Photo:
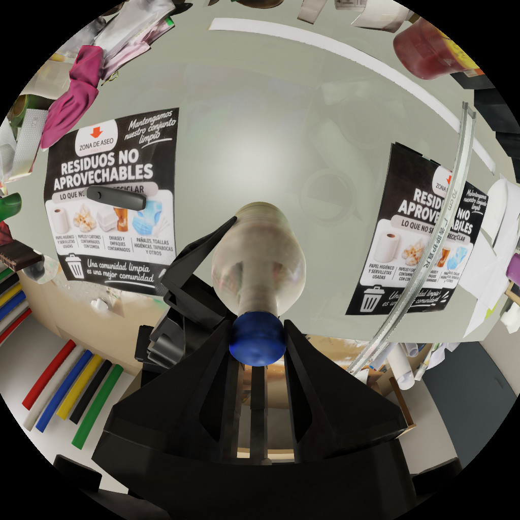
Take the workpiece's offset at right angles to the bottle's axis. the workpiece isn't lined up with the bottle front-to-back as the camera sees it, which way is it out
forward, toward the camera
